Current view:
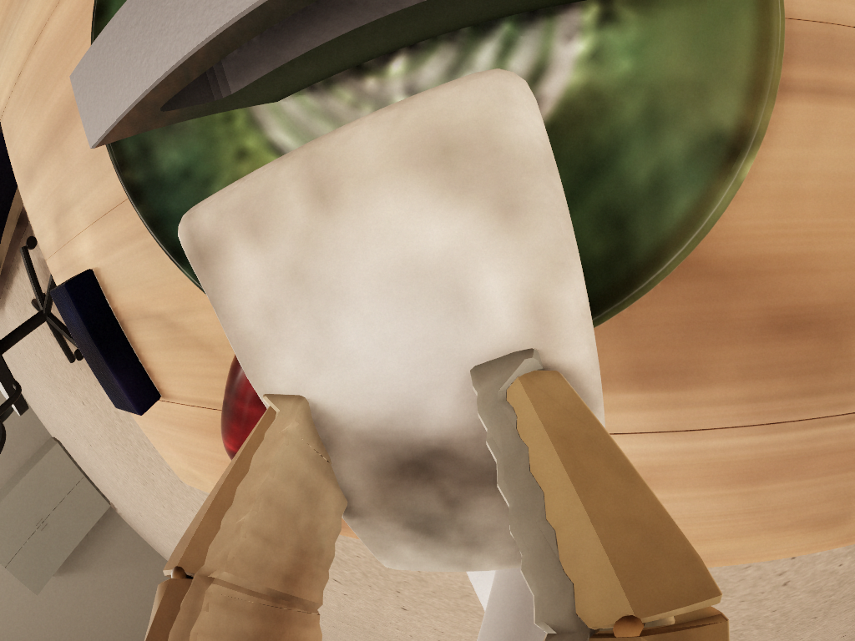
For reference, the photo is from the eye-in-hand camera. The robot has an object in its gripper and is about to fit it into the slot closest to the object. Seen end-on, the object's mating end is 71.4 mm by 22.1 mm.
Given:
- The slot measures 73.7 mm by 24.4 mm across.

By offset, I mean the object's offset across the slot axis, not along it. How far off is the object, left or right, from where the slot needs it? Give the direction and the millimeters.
2.3 mm left
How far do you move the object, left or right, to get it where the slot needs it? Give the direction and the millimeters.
2.3 mm right
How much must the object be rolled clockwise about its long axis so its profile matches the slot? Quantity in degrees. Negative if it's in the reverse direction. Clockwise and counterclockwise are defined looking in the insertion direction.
-8
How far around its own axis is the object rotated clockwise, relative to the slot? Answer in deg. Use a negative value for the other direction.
8
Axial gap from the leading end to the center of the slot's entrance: 21.8 mm
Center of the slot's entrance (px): (303, 34)
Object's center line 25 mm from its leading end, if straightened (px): (368, 263)
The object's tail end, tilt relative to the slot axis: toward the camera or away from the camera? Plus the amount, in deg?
6 degrees toward
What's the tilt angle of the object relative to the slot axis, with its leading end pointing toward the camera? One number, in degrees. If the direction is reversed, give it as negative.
-6
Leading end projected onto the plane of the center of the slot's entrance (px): (288, 29)
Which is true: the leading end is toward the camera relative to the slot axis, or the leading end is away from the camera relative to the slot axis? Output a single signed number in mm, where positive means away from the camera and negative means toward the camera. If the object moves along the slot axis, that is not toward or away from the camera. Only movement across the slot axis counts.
-6.7
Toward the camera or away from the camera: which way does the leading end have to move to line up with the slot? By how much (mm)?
6.7 mm away
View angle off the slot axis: 73 degrees
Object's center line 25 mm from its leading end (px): (374, 265)
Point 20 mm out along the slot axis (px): (333, 126)
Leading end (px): (324, 138)
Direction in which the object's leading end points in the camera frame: [-0.34, -0.88, -0.34]
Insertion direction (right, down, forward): [-0.28, -0.85, -0.44]
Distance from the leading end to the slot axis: 7.1 mm
